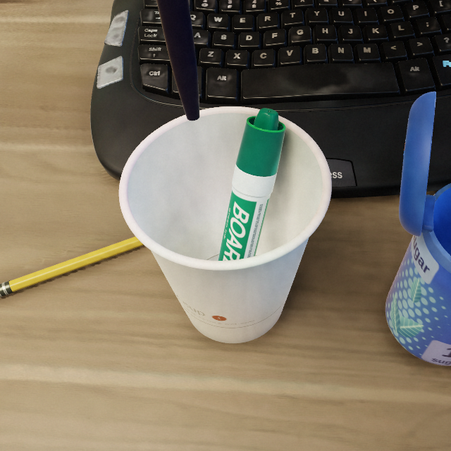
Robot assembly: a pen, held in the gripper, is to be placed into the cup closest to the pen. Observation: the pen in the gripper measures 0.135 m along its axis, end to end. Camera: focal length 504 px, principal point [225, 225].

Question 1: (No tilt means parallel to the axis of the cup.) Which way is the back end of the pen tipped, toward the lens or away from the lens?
Away from the lens
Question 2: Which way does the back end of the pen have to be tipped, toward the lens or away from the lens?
Toward the lens
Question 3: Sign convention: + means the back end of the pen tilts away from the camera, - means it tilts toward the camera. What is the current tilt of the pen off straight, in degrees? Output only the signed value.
+6
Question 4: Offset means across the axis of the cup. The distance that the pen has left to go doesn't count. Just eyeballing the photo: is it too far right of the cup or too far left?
It's too far left.
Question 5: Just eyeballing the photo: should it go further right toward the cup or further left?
It should go further right.
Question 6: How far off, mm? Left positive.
9.9 mm
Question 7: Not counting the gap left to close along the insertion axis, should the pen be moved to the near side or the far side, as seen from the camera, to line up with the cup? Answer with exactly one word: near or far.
near
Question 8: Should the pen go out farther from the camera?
No
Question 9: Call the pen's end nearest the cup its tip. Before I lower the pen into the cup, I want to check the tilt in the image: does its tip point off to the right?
Yes
